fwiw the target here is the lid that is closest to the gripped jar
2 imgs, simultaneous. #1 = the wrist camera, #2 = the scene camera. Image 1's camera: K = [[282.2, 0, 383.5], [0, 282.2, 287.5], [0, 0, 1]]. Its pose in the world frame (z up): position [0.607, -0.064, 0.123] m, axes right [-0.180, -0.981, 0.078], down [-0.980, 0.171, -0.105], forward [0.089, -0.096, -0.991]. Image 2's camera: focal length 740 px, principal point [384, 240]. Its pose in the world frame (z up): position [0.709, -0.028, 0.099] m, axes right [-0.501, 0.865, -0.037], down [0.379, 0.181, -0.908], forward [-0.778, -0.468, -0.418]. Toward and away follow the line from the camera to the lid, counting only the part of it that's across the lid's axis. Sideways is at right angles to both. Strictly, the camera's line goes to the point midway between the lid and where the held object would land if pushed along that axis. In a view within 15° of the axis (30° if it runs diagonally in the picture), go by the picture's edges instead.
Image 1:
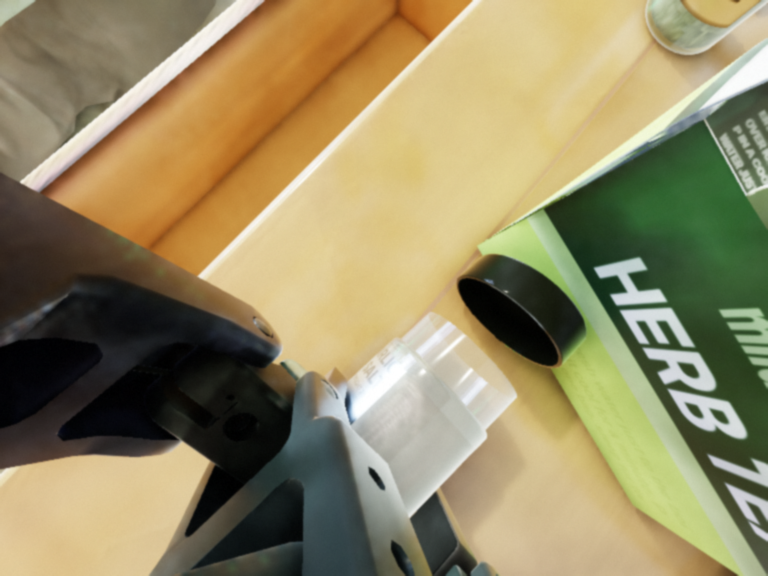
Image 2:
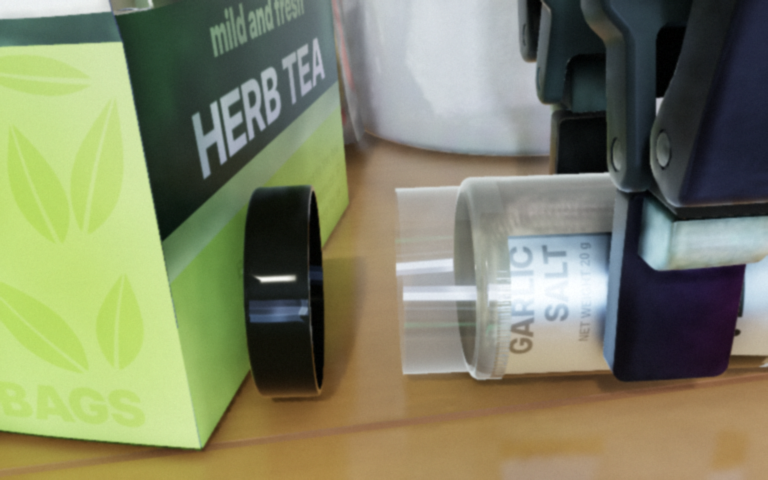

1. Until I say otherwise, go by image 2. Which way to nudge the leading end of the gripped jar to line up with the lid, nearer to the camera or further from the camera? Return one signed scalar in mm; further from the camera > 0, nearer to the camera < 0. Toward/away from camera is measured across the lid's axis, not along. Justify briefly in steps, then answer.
Image 2: leading end at [399, 280], lid at [317, 289]
Image 1: leading end at [468, 353], lid at [502, 321]
Let g be the gap along the axis, d the offset away from image 2's camera, and s the offset downward in image 2
s ≈ -1.2 mm
In image 2 it looks 17.5 mm out along the axis: 1.0 g + 0.07 d = 17.5
In image 1 it looks -0.3 mm across the axis (down is positive): 0.67 d - 0.74 s = -0.3
Solving: g = 17.6 mm, d = -1.8 mm
Answer: +1.8

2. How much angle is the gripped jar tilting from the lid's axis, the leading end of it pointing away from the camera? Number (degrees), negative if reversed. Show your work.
Leading end at [399, 280]
50 mm back along its center line: [630, 271]
If it were straight, that would be at [630, 271]
The difference has a component of 0.8 px nearer to the camera
At about 1.64 px/mm, that's 0.8 / 1.64 = 0.5 mm
Its tail end leans asin(0.5 / 50) = 1° that way, so its leading end points further from the camera
Answer: +1

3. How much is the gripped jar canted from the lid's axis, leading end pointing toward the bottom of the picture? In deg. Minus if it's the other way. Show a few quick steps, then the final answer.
Leading end at [399, 280]
50 mm back along its center line: [630, 271]
If it were straight, that would be at [630, 271]
The difference has a component of 0.4 px toward the top of the picture
At about 4.64 px/mm, that's 0.4 / 4.64 = 0.1 mm
Its tail end leans asin(0.1 / 50) = 0° that way
Answer: 0

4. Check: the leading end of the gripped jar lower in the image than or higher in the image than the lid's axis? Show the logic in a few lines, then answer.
Leading end at [399, 280], lid at [317, 289]
Gap along the axis ≈ 17.7 mm
Pushed straight in, it lands at [316, 283]
Its miss has a component of 5.5 px toward the top of the picture
Scale that way ≈ 4.66 px/mm
Offset = 5.5 / 4.66 = 1.2 mm
Answer: Higher
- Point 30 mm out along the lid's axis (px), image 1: [443, 379]
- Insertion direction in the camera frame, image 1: [0.74, -0.67, 0.12]
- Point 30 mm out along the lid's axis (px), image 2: [455, 284]
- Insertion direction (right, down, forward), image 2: [-1.00, 0.04, -0.02]
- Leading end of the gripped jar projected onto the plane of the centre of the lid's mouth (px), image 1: [502, 319]
